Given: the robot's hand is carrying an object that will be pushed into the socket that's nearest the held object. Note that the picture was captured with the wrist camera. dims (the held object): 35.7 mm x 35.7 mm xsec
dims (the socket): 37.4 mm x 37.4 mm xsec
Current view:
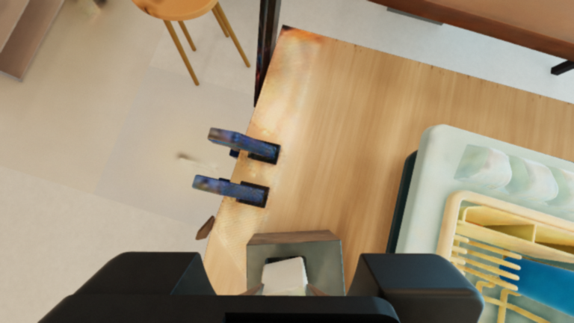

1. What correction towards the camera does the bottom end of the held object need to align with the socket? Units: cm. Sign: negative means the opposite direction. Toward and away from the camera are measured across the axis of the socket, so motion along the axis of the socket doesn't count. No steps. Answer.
0.08

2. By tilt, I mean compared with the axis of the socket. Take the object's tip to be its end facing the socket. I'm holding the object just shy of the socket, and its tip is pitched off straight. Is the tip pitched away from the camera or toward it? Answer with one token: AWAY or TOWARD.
AWAY

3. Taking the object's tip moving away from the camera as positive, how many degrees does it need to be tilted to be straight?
-4°

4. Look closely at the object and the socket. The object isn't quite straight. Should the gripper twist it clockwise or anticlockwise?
clockwise

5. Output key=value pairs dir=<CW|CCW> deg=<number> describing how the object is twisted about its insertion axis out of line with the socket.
dir=CCW deg=9

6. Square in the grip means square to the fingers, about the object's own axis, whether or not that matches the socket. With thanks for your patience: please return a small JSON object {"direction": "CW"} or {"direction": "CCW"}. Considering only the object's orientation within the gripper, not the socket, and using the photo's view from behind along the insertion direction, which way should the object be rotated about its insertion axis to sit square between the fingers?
{"direction": "CW"}

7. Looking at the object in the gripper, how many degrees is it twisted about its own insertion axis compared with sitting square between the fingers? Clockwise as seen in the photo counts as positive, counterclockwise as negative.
-12°
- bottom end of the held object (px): (286, 281)
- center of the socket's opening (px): (286, 278)
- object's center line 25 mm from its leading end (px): (286, 294)
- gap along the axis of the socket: 0.43 cm
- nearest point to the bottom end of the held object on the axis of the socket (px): (286, 281)
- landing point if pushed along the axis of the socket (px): (286, 279)
